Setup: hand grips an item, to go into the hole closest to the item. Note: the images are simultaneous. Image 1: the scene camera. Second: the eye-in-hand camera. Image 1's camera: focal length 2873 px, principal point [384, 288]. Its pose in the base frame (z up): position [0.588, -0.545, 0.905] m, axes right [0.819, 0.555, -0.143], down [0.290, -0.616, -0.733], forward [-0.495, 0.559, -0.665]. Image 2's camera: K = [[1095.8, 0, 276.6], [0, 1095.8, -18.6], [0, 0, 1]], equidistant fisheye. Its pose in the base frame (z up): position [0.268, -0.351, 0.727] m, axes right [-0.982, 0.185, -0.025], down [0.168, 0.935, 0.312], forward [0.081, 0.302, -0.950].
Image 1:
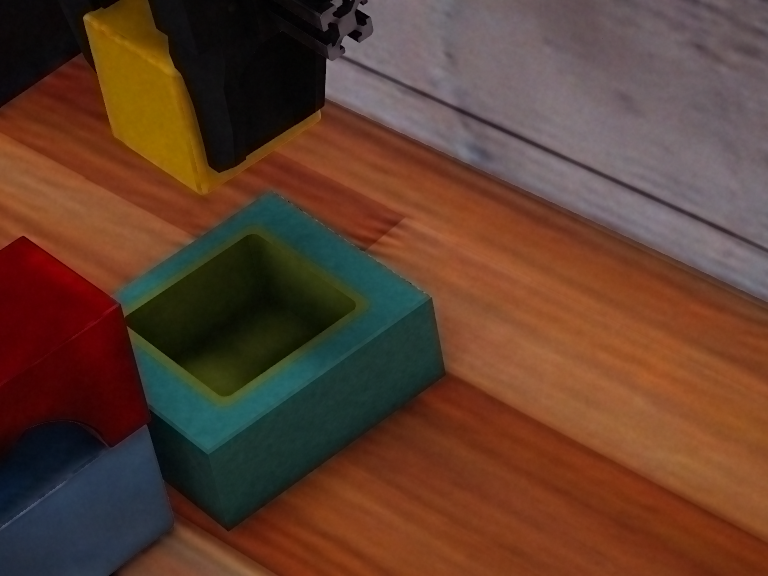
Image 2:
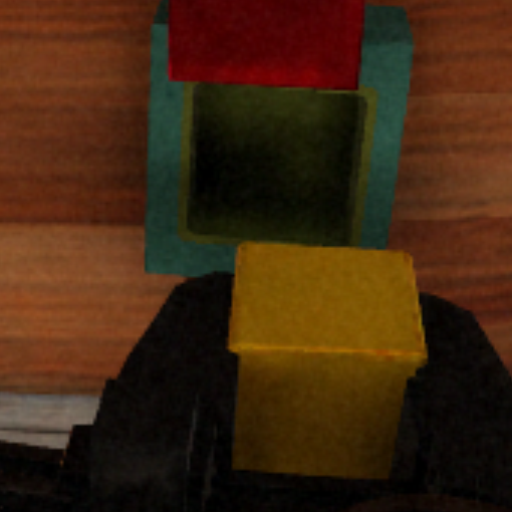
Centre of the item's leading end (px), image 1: [217, 129]
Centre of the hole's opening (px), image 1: [239, 312]
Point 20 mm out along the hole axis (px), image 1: [220, 235]
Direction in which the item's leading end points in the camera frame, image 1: [0.14, 0.74, 0.66]
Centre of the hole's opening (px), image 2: [274, 167]
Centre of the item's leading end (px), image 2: [318, 315]
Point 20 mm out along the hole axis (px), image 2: [271, 219]
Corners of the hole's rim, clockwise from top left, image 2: [193, 81], [368, 95], [350, 246], [186, 233]
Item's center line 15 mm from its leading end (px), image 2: [319, 369]
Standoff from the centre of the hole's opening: 34.8 mm
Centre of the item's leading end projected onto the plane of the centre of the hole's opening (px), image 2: [316, 214]
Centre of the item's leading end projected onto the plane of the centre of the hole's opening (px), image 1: [249, 265]
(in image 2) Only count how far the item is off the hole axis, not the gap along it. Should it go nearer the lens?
Yes
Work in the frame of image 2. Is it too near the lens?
No
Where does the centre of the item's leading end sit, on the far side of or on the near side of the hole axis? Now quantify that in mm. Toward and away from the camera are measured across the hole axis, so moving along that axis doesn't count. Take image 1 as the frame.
13.0 mm to the far side
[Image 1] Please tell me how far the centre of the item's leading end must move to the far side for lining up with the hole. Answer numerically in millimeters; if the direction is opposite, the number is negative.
-13.0
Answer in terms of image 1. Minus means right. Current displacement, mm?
-4.1 mm
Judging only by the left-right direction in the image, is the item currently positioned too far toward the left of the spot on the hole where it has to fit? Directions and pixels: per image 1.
No
